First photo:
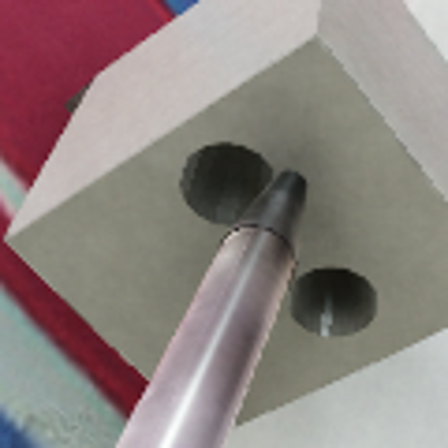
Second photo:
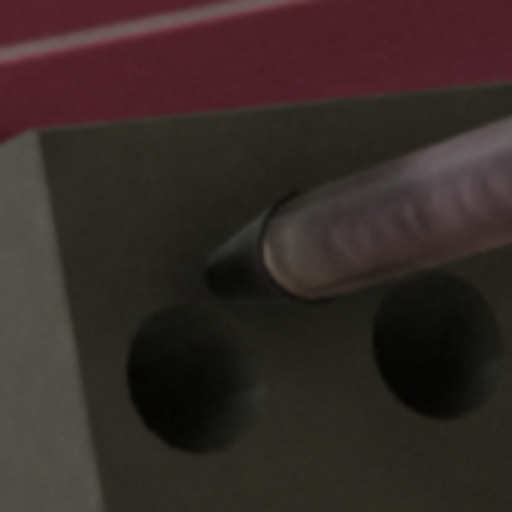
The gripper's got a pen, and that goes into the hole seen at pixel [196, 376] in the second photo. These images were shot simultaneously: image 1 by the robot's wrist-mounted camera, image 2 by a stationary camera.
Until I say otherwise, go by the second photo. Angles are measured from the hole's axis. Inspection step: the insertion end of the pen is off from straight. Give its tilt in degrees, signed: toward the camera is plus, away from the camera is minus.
-9°
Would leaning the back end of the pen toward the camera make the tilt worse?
Yes
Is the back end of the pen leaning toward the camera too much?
Yes
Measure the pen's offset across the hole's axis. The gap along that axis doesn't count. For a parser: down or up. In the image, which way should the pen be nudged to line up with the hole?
down
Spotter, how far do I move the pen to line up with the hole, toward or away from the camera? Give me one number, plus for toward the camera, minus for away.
+4.5 mm
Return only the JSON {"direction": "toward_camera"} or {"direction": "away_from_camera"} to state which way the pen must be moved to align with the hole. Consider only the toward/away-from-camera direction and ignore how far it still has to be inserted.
{"direction": "toward_camera"}
